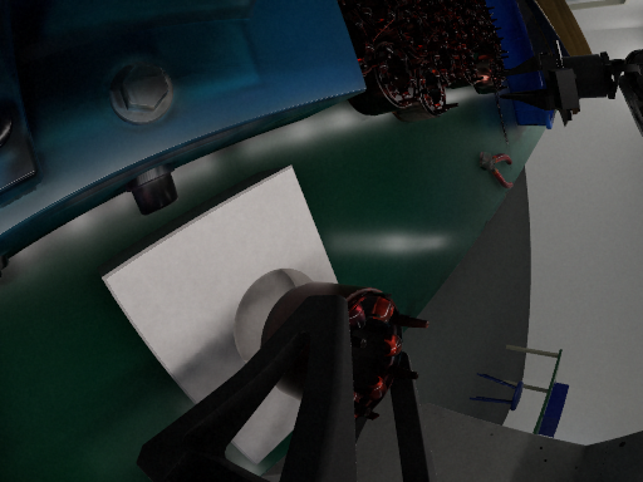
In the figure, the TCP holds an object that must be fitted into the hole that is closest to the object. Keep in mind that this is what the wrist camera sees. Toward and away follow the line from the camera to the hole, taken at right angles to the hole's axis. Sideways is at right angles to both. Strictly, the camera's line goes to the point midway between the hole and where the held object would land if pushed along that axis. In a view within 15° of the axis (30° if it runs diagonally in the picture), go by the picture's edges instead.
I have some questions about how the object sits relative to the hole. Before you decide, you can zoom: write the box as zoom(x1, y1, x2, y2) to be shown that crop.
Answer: zoom(180, 190, 460, 470)
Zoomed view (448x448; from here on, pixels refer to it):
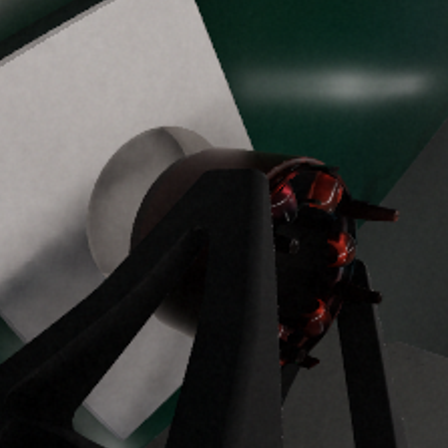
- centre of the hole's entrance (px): (164, 213)
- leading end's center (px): (201, 239)
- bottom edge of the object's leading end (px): (172, 321)
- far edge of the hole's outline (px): (221, 236)
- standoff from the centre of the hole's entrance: 17.3 mm
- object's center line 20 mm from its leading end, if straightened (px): (257, 261)
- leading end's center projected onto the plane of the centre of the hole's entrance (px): (161, 222)
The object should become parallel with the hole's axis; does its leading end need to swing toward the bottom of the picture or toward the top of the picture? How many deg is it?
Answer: up, 4°
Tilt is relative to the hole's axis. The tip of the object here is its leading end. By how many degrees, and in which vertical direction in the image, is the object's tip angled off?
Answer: 4° down
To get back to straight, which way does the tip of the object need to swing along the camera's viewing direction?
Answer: Away from the camera
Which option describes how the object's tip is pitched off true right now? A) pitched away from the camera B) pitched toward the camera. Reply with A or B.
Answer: B
